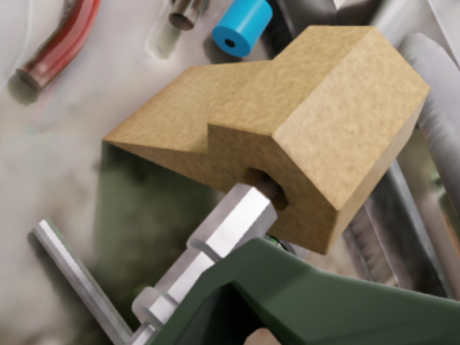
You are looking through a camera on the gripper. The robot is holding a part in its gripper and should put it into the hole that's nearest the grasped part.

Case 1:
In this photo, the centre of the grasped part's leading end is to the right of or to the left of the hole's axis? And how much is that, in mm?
0.3 mm right
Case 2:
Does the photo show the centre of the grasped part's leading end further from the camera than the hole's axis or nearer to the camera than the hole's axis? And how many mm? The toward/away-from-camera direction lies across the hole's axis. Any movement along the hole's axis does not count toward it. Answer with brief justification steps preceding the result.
Leading end at (256, 201), hole at (265, 189)
Gap along the axis ≈ 5.4 mm
Pushed straight in, it lands at (270, 185)
Its miss has a component of 6.7 px nearer to the camera
Scale that way ≈ 1.99 px/mm
Offset = 6.7 / 1.99 = 3.4 mm
Final answer: 3.4 mm nearer
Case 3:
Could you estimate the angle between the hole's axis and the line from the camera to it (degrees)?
63
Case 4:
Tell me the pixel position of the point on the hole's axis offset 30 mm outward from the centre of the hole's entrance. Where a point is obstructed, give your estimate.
(177, 289)
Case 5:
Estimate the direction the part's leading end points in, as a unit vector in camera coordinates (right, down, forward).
[0.61, -0.55, 0.57]
